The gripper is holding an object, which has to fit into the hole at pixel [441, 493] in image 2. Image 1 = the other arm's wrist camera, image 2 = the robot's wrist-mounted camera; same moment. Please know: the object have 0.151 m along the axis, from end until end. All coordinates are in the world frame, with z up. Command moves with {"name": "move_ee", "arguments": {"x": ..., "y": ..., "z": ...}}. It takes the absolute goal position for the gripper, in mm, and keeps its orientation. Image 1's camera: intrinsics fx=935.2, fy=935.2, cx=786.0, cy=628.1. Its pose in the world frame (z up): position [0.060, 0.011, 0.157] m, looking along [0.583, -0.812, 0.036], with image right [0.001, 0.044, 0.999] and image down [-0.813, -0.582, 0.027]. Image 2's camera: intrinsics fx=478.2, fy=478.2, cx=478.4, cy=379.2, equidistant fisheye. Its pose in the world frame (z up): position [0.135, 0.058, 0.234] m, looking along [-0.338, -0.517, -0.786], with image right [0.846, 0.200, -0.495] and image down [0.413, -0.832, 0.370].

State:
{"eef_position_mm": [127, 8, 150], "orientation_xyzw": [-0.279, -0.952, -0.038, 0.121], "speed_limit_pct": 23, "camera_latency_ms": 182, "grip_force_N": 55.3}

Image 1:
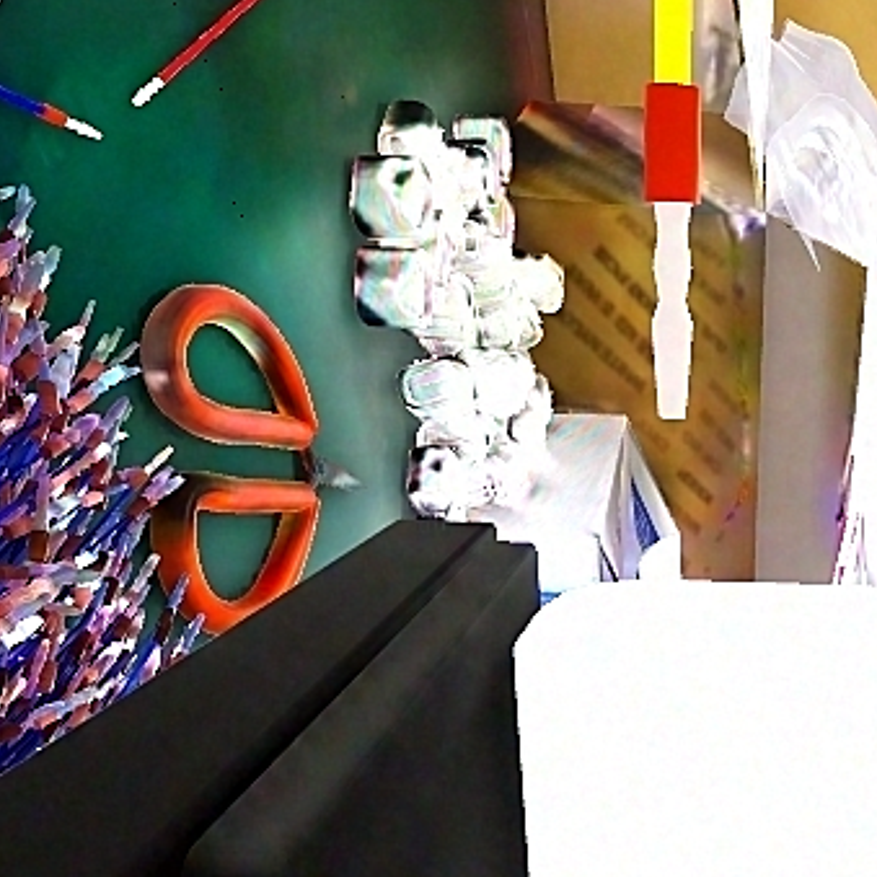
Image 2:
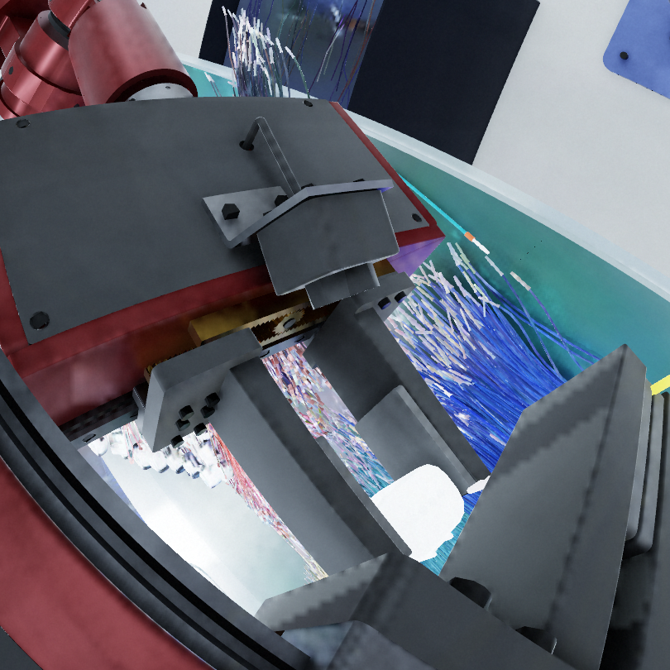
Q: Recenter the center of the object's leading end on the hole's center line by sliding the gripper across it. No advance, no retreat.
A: {"name": "move_ee", "arguments": {"x": 125, "y": 9, "z": 147}}
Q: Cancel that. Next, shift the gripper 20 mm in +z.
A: {"name": "move_ee", "arguments": {"x": 127, "y": 8, "z": 170}}
